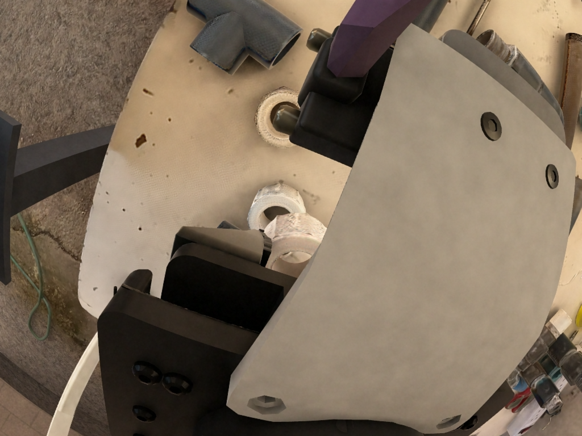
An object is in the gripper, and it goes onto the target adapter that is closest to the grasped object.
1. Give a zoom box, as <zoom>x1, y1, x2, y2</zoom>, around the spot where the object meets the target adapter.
<zoom>220, 130, 410, 320</zoom>
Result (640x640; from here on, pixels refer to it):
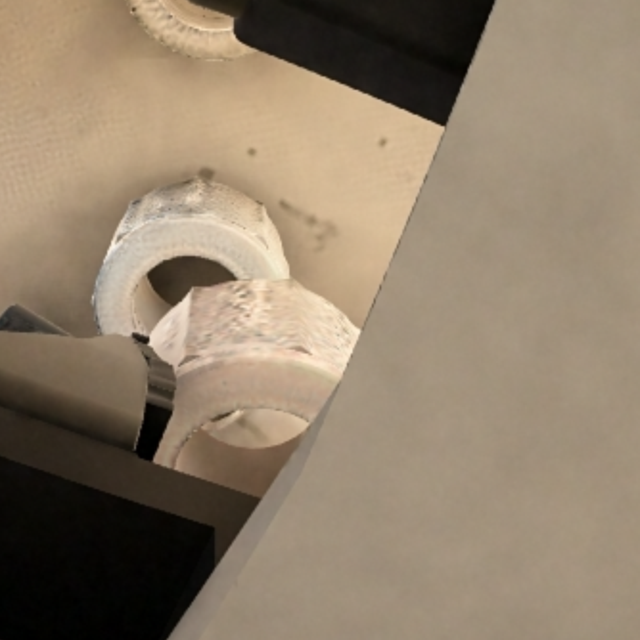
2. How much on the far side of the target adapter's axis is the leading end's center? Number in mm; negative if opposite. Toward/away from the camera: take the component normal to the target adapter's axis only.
-2.6
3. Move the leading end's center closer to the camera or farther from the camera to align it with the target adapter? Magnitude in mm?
2.6 mm farther
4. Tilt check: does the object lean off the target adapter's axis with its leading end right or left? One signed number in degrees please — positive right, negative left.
-0.6
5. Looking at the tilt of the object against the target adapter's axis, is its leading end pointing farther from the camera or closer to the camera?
Closer
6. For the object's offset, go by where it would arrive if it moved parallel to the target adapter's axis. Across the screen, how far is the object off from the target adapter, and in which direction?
12.0 mm to the right
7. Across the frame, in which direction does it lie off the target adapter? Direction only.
right
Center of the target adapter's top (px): (190, 310)
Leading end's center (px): (254, 387)
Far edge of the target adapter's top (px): (185, 398)
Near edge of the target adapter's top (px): (194, 216)
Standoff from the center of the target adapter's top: 35.9 mm
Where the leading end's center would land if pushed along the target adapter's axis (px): (253, 302)
